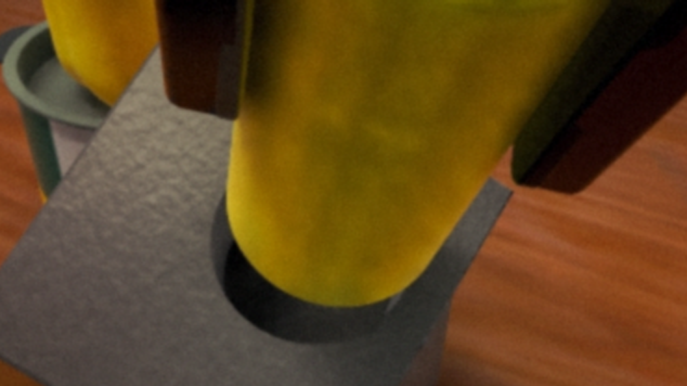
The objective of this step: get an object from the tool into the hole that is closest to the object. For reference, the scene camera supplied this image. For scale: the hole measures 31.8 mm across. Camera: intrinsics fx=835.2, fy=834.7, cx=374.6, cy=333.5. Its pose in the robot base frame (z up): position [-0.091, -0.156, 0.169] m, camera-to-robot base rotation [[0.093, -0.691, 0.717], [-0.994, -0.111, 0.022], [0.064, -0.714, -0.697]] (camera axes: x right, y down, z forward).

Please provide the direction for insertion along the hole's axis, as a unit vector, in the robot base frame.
[0.61, 0.11, -0.78]

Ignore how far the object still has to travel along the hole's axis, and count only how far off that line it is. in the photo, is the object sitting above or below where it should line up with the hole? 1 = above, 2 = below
1

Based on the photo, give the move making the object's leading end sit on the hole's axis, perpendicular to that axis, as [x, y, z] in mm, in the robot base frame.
[-1.1, 2.3, -0.5]

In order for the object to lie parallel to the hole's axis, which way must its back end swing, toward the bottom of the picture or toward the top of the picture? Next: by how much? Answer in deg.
11° down

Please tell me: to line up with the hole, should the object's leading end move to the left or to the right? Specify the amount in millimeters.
2.5 mm left
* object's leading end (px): [336, 205]
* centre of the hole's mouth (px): [313, 242]
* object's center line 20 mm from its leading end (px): [367, 126]
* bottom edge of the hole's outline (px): [312, 344]
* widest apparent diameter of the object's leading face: 218 px
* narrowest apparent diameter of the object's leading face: 193 px
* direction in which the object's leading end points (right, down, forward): [-0.21, 0.31, 0.93]
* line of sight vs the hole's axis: 14°

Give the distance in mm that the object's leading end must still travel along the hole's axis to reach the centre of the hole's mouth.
Unclear when looking along the axis: probably 15 to 29 mm. A look from the side would settle it.
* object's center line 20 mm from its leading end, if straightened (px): [347, 155]
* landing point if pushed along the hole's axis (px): [329, 237]
